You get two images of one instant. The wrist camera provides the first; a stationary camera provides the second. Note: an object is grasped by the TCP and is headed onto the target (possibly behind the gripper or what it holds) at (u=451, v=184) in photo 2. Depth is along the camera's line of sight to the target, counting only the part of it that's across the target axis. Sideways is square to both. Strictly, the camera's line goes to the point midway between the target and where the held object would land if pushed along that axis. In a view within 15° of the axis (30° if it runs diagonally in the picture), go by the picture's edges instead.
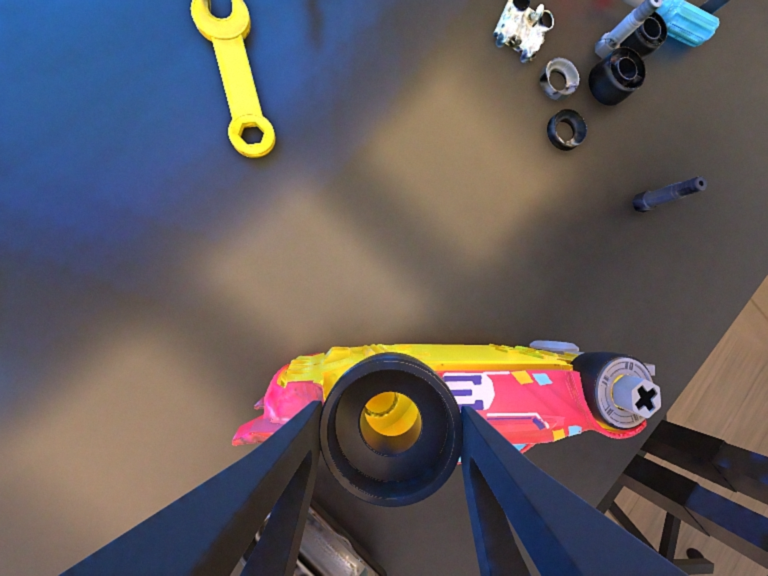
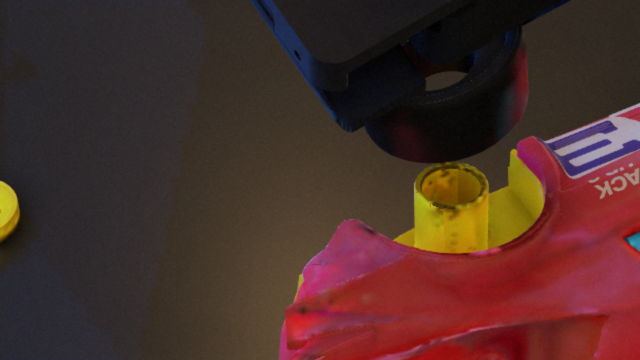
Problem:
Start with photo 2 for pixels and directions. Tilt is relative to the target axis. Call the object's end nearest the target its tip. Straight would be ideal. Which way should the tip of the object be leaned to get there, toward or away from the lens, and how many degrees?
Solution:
Toward the lens, 8°
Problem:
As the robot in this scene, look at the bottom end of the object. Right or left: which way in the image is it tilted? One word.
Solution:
right
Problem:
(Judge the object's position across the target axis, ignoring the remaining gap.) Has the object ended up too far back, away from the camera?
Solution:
Yes
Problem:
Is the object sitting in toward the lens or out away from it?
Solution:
out
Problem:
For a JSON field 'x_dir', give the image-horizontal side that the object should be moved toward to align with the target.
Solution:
right
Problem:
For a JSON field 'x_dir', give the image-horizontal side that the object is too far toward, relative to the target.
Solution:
left
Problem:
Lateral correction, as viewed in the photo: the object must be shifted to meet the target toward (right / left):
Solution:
Right
